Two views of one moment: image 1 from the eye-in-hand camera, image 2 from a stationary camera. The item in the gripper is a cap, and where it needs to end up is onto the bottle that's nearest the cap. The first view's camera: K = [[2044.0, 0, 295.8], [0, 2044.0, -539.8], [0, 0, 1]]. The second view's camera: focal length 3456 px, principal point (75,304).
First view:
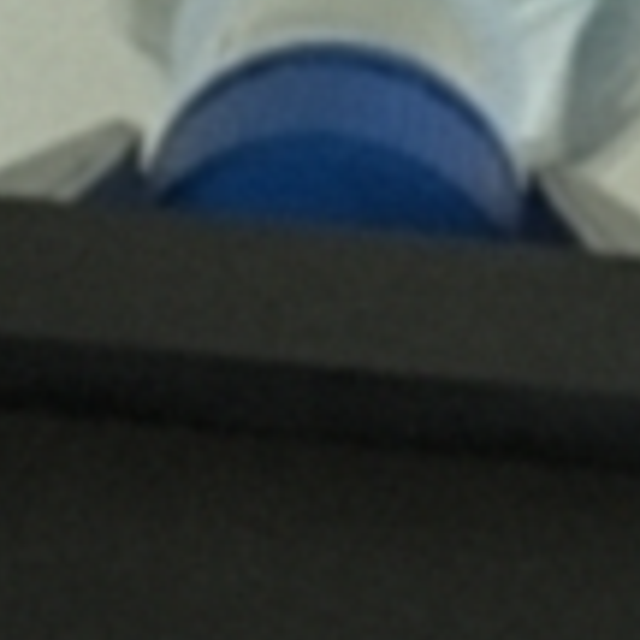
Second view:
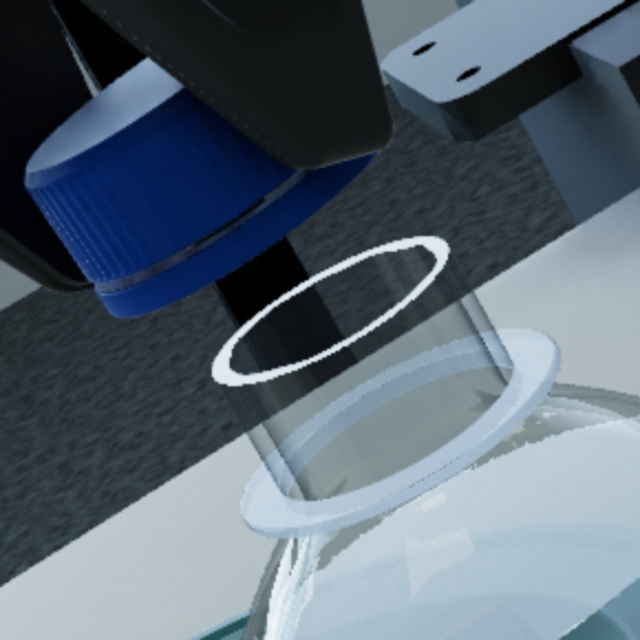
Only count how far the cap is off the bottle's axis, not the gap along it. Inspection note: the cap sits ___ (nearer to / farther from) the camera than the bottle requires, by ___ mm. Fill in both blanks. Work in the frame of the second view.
Farther from, 2 mm
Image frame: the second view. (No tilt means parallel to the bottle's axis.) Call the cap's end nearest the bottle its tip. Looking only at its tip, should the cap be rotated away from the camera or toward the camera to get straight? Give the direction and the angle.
Away from the camera, 3°
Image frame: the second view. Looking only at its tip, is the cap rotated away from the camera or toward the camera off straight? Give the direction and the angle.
Toward the camera, 3°
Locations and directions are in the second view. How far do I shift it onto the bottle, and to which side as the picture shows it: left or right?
2 mm to the right
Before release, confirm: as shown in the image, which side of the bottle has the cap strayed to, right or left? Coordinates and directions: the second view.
Left
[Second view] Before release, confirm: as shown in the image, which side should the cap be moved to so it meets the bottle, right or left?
Right
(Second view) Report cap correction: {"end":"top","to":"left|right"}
{"end":"top","to":"right"}
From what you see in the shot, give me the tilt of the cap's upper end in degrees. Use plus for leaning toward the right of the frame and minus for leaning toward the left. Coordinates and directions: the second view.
-5°
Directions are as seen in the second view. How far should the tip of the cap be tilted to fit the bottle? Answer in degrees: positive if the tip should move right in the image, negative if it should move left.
-5°
